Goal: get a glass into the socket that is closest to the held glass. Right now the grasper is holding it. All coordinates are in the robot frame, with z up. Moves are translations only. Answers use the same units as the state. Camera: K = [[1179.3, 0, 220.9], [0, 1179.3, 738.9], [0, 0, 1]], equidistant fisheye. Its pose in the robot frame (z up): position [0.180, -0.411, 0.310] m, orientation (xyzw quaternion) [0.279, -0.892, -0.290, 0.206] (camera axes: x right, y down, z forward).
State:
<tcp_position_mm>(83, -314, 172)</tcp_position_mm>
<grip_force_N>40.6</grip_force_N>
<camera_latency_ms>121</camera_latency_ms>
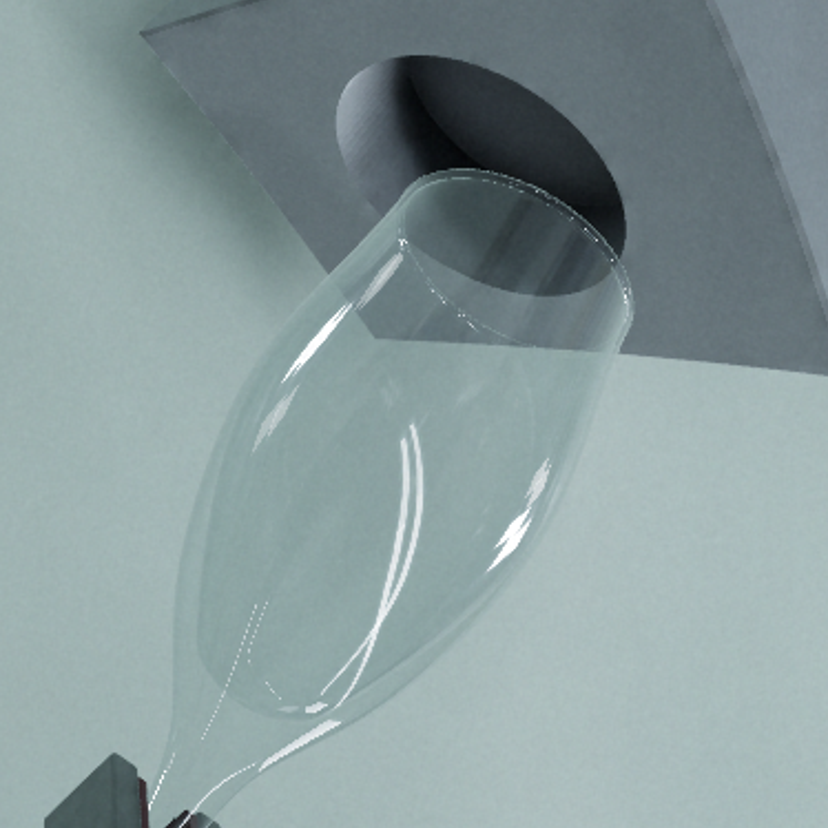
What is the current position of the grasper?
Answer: (83, -314, 172)

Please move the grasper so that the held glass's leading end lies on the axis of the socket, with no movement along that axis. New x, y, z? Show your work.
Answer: Now at (83, -314, 172)
Move by (16, -2, -2)
x: 83 + 16 = 99
y: -314 - 2 = -316
z: 172 - 2 = 170
Answer: (99, -316, 170)
